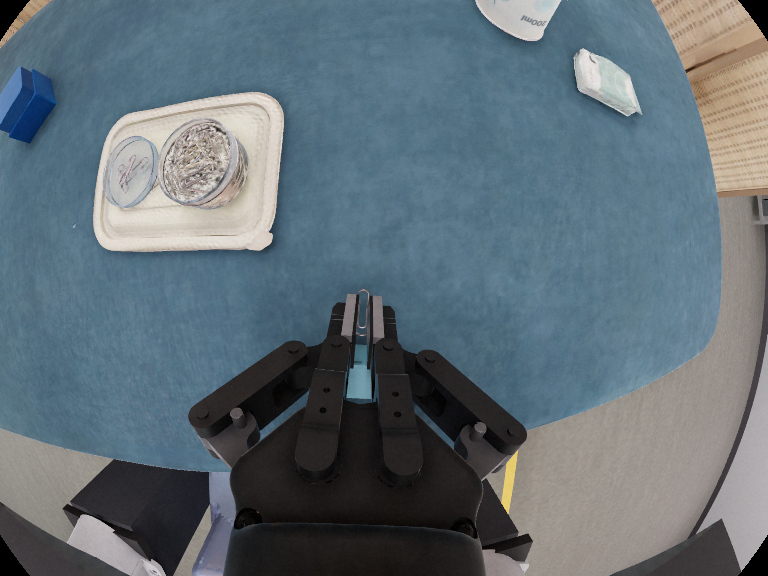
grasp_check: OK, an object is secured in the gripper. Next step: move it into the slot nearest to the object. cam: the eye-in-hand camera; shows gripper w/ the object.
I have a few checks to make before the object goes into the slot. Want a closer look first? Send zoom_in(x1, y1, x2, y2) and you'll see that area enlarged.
zoom_in(270, 260, 400, 390)
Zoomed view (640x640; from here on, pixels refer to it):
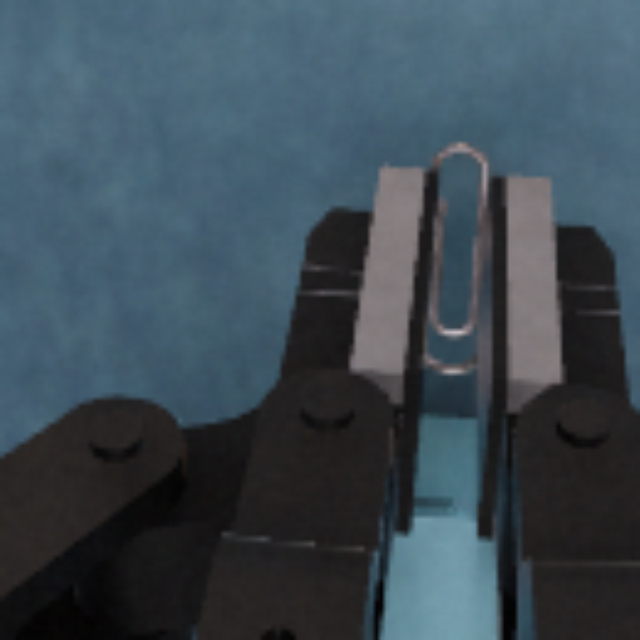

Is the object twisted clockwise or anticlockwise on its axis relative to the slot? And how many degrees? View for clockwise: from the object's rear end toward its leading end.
Can't tell exactly from this view: probably between 8 degrees clockwise and 26 degrees anticlockwise. I'd look again from closer, or from another side.

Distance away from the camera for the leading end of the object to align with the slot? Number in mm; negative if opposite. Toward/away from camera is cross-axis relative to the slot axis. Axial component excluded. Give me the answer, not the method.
4.5

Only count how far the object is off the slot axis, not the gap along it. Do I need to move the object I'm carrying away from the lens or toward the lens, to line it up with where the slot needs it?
I need to move it away from the lens.

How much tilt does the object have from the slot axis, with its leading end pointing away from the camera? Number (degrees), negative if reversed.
6

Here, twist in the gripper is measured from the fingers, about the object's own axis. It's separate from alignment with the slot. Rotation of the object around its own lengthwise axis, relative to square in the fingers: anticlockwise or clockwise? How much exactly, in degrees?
Unclear from this view: probably between 12 degrees clockwise and 23 degrees anticlockwise. A closer look or another angle would help.

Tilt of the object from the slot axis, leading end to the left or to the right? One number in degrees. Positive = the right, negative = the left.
0
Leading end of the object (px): (450, 374)
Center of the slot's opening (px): (441, 503)
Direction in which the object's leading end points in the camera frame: [-0.08, 0.98, 0.20]

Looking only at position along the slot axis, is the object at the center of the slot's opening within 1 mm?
No
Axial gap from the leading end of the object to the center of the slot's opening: 18.0 mm
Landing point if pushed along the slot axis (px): (440, 515)
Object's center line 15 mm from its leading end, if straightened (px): (458, 251)
